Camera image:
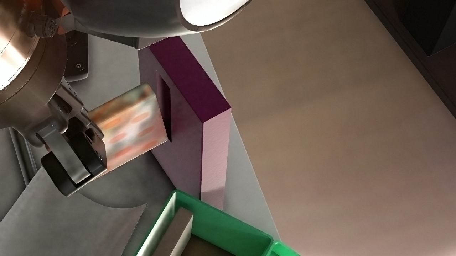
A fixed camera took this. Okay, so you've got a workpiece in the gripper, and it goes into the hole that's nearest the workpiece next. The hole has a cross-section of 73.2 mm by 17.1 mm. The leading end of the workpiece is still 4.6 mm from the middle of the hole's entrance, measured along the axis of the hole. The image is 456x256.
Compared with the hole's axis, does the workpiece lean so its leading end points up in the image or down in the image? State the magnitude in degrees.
1 degree up

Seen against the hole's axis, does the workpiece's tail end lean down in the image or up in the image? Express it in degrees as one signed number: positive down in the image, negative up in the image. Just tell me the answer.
1
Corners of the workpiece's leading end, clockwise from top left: (146, 80), (155, 94), (169, 140), (160, 127)
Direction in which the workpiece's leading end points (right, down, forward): [0.85, -0.49, 0.17]

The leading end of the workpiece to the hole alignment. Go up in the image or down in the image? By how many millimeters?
0 mm

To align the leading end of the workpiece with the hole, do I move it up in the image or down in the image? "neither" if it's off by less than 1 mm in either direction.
neither
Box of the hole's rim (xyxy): [156, 69, 171, 143]

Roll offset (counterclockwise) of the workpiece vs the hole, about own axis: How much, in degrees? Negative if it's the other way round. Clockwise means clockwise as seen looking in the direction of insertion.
1
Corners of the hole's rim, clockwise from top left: (156, 69), (170, 89), (171, 143), (158, 124)
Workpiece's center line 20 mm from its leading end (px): (131, 126)
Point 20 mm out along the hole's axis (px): (137, 121)
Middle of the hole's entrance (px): (164, 108)
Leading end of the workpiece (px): (158, 111)

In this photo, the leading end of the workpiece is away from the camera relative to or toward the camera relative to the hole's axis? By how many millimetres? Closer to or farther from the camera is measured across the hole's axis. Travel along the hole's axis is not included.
Can't tell exactly from this view: somewhere between 3 mm toward and 9 mm away. I'd look again from closer, or from another side.

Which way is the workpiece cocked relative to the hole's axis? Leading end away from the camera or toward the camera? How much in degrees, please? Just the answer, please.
7 degrees toward
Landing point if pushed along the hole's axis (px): (164, 108)
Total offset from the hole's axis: 0 mm
